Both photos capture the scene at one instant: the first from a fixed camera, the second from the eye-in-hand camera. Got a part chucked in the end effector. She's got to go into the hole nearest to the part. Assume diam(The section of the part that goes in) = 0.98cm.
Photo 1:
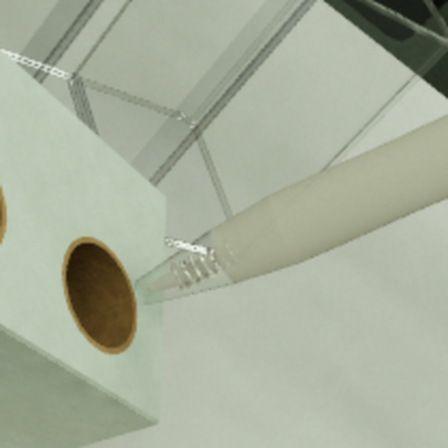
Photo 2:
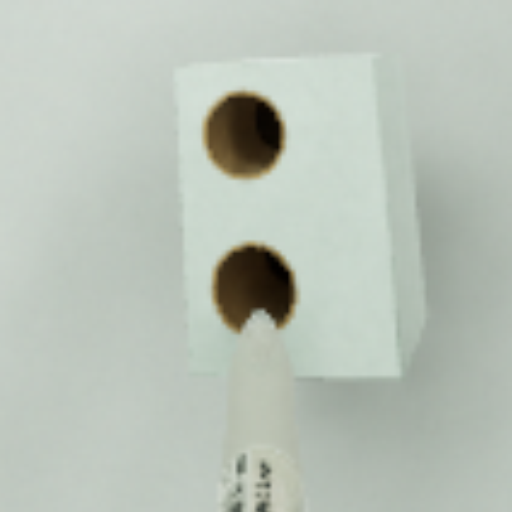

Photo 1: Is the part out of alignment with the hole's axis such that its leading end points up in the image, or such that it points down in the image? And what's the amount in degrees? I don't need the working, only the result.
down, 5°

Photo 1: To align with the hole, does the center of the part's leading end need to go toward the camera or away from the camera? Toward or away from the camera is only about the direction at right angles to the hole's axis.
toward

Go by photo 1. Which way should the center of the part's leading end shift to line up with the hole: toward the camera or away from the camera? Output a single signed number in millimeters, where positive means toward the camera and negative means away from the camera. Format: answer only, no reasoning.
4.4

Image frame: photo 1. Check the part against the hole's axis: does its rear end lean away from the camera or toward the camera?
away

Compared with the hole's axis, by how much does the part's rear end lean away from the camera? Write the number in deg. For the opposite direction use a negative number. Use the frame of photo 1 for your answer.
14

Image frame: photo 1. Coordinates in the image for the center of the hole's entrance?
(101, 295)

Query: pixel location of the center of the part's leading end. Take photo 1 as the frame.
(140, 293)

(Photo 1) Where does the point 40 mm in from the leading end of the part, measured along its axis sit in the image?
(418, 169)

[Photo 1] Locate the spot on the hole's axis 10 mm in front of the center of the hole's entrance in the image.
(167, 272)

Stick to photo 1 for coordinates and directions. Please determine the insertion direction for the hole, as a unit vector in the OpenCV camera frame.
[-0.91, 0.30, 0.29]

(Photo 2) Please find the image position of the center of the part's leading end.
(260, 321)

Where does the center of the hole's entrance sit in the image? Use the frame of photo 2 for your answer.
(253, 290)

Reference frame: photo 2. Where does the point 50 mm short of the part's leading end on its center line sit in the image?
(262, 466)

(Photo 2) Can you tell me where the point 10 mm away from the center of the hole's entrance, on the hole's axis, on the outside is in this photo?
(240, 302)

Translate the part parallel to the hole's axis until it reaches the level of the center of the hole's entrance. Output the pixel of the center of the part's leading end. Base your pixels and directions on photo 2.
(264, 317)

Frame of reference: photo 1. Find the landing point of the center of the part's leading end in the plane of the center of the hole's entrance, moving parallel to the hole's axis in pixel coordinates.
(122, 299)
